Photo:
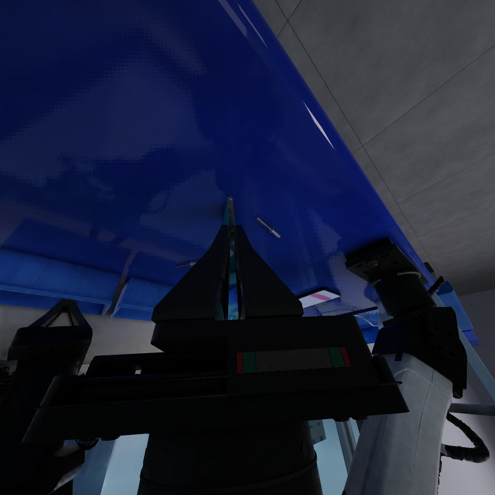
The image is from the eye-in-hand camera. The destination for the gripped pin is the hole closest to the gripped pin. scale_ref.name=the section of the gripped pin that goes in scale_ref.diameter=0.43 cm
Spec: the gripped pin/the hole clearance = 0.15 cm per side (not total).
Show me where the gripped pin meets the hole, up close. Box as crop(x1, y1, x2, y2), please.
crop(170, 180, 270, 280)
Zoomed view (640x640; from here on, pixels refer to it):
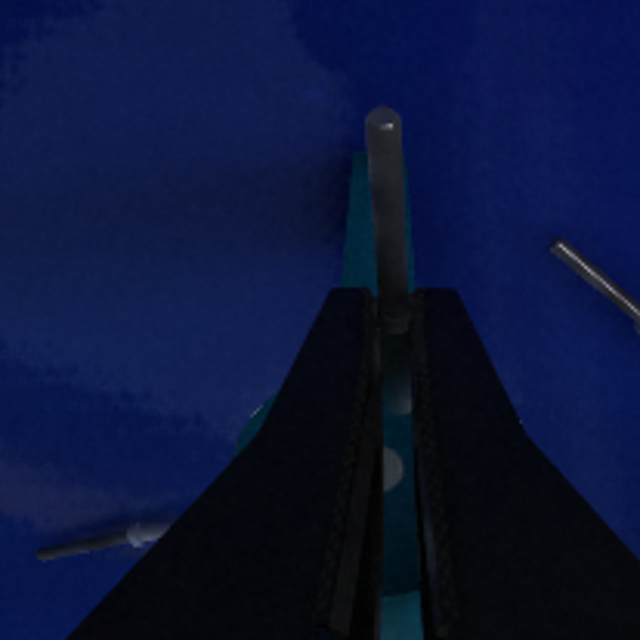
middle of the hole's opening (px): (375, 469)
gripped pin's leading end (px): (400, 406)
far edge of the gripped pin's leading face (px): (399, 392)
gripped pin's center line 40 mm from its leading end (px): (386, 179)
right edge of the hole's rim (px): (402, 467)
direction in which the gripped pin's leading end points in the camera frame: [-0.04, 0.51, 0.86]
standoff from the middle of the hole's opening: 15.2 mm
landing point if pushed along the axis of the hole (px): (401, 473)
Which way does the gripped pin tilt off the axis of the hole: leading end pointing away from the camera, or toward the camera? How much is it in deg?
away, 4 degrees
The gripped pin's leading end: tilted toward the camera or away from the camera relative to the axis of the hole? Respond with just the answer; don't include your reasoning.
away
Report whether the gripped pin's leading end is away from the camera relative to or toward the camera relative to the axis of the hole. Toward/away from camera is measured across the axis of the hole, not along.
toward
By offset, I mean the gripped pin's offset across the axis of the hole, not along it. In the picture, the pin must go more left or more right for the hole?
More left
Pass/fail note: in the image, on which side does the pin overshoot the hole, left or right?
Right
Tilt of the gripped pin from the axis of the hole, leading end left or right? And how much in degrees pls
right, 1 degree
